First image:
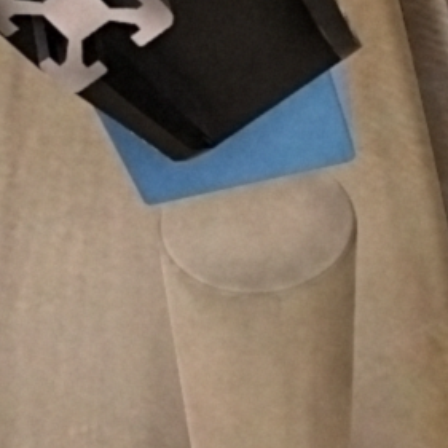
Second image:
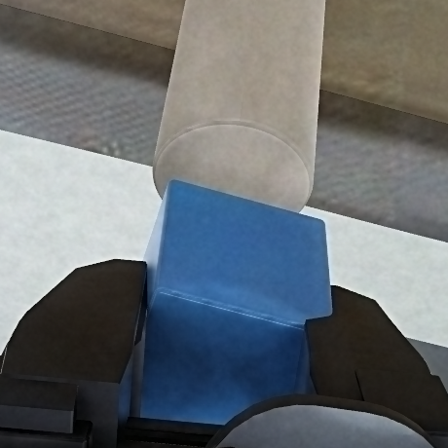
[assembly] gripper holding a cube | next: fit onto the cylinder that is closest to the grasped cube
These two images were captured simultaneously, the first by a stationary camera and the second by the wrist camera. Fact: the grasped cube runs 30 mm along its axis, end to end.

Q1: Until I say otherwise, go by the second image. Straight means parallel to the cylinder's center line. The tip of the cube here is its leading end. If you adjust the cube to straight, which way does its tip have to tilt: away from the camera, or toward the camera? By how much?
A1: Toward the camera, 14 degrees
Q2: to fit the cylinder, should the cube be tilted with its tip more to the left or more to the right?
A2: right
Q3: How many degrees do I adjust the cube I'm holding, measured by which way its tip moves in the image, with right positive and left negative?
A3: 3°
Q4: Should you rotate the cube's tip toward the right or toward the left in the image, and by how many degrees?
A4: Toward the right, 3°
